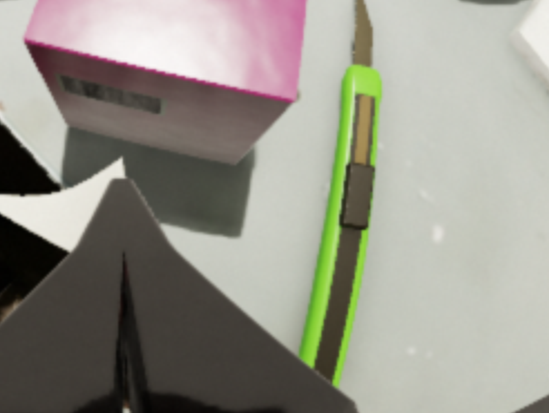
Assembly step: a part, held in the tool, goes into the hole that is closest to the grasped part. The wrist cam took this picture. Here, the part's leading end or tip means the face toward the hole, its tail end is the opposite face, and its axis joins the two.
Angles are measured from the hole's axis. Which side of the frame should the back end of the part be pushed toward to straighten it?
Right
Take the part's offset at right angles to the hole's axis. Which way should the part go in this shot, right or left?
It should go left.
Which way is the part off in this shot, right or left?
It's off to the right.
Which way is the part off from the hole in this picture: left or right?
right
